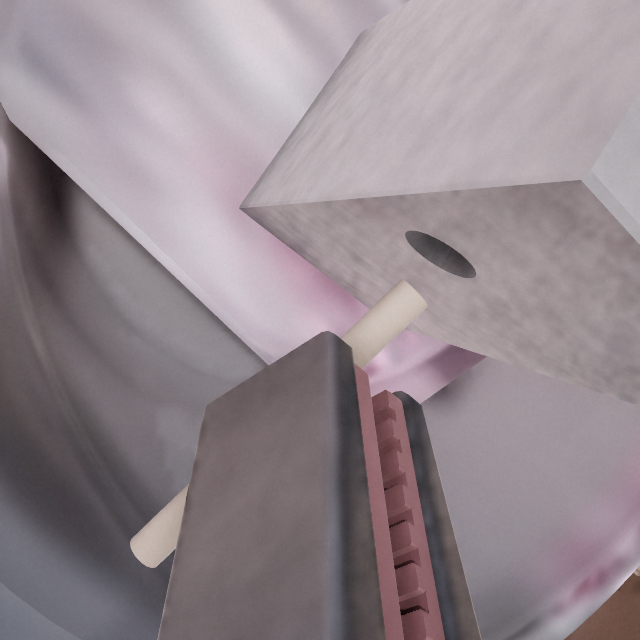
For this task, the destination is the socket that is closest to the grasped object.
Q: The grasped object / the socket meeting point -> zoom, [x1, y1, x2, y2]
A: [310, 200, 500, 390]
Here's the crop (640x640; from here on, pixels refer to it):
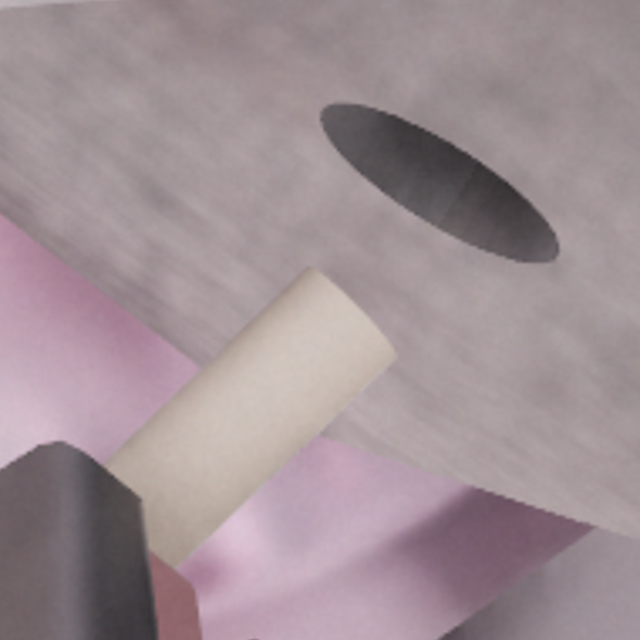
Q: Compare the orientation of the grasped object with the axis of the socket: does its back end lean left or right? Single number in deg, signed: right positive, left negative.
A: -13
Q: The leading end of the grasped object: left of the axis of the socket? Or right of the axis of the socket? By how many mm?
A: left, 0.1 mm
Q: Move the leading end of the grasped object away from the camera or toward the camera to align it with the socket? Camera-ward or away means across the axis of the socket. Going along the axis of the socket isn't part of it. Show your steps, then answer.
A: Leading end at [351, 312], socket at [437, 185]
Gap along the axis ≈ 5.3 mm
Pushed straight in, it lands at [426, 197]
Its miss has a component of 17.1 px away from the camera
Scale that way ≈ 7.62 px/mm
Offset = 17.1 / 7.62 = 2.2 mm
Answer: toward
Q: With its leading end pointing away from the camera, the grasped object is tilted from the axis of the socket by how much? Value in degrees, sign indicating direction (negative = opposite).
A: -5
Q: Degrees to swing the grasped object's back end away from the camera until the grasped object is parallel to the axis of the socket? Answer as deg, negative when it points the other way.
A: -5
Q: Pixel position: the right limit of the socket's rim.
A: [556, 258]
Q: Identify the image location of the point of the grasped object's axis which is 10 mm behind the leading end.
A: [160, 495]
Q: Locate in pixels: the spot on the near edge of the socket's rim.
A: [461, 149]
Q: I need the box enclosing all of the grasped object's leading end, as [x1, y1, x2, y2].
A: [306, 266, 396, 357]
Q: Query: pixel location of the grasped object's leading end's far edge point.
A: [348, 319]
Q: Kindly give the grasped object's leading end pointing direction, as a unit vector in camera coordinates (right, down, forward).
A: [0.72, -0.69, -0.02]
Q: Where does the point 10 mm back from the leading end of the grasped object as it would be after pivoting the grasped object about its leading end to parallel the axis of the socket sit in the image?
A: [207, 533]
